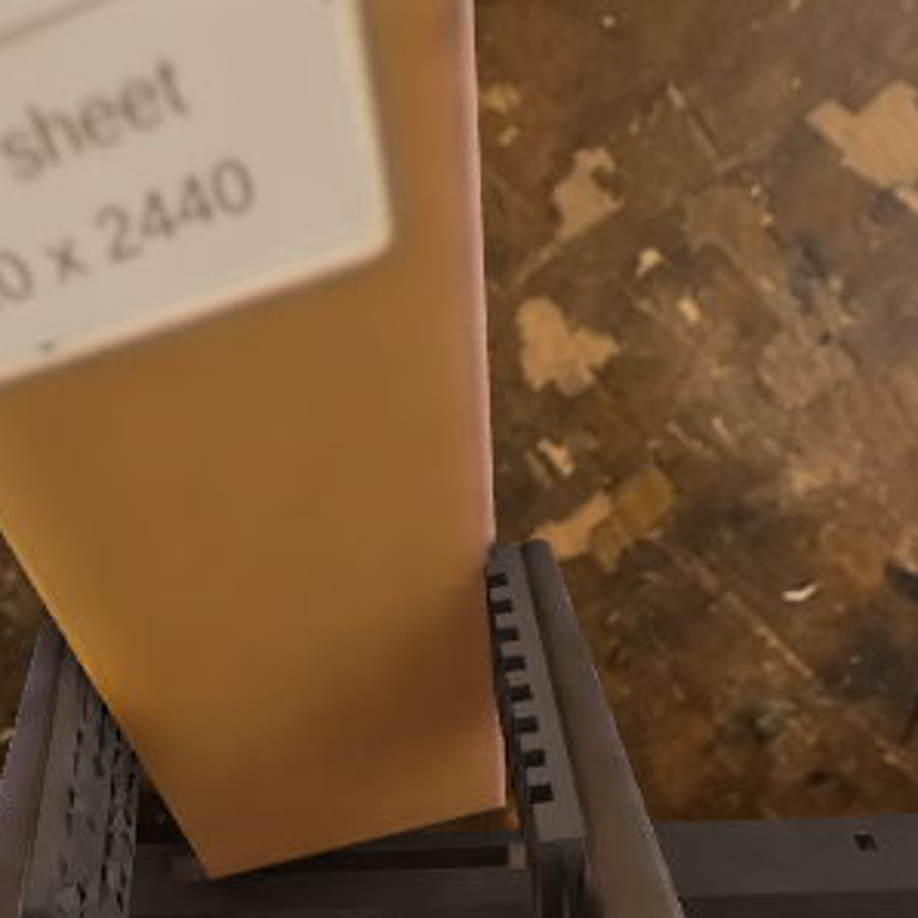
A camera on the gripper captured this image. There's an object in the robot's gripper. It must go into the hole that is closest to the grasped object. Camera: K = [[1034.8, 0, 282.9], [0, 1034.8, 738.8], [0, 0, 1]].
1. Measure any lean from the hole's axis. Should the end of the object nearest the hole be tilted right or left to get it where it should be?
left

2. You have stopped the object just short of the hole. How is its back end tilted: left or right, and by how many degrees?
Left, 7°

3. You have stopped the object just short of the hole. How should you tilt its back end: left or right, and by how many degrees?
Right, 7°

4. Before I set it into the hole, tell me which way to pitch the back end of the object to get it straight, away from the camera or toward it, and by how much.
Away from the camera by 13°

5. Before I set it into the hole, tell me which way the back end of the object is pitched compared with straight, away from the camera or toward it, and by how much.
Toward the camera by 13°

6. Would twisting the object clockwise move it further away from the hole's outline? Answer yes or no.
No

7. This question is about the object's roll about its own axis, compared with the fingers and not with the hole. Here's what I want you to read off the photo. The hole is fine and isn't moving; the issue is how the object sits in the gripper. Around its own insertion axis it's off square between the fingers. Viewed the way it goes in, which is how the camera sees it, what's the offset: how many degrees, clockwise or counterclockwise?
8 degrees counterclockwise

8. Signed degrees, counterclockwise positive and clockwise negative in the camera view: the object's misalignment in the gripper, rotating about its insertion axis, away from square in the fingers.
8°

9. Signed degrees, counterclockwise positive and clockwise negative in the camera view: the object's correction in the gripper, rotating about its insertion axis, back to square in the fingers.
-8°
